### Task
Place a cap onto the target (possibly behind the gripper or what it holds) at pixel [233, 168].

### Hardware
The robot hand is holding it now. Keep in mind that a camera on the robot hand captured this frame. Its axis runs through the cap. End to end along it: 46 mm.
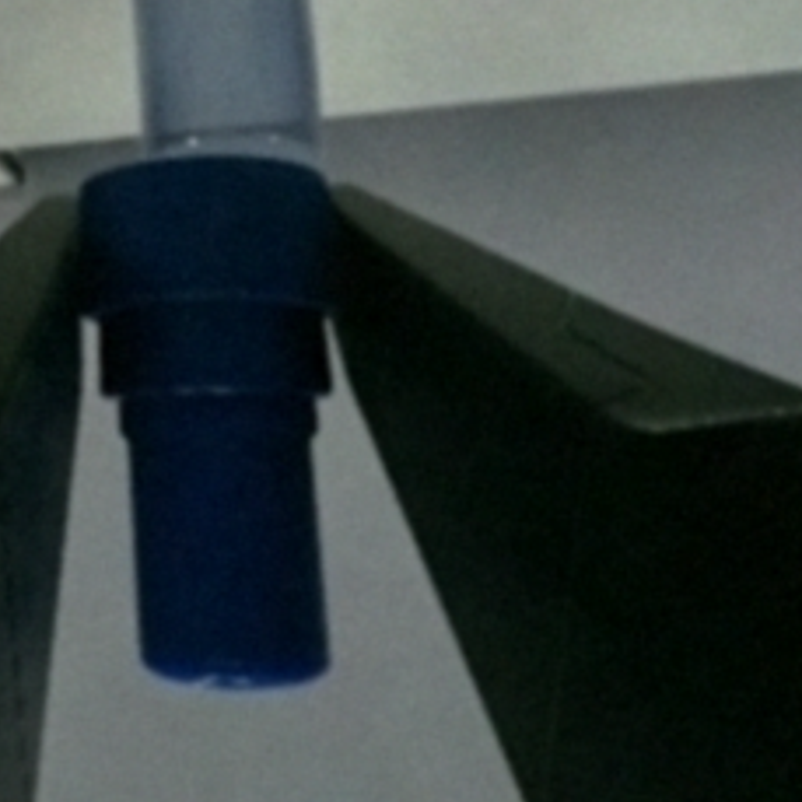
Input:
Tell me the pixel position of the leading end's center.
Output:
(200, 188)
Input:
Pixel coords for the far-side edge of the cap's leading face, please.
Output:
(203, 216)
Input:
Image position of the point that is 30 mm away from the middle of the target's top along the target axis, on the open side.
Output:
(256, 456)
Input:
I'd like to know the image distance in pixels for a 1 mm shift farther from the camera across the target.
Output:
2.7
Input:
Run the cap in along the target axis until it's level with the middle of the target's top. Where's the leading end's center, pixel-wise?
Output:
(198, 164)
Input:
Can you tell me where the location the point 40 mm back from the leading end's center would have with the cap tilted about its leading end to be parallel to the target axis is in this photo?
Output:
(225, 607)
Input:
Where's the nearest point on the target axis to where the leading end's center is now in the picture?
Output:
(235, 191)
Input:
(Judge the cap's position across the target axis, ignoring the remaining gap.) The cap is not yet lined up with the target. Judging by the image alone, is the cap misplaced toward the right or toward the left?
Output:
Toward the left
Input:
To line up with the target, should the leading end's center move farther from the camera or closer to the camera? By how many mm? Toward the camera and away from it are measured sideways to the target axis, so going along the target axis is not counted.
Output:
farther, 1.7 mm
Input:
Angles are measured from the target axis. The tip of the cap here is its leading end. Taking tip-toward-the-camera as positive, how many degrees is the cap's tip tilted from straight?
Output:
2 degrees
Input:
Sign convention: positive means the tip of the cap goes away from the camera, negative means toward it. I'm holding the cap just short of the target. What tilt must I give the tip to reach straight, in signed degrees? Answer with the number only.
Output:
2
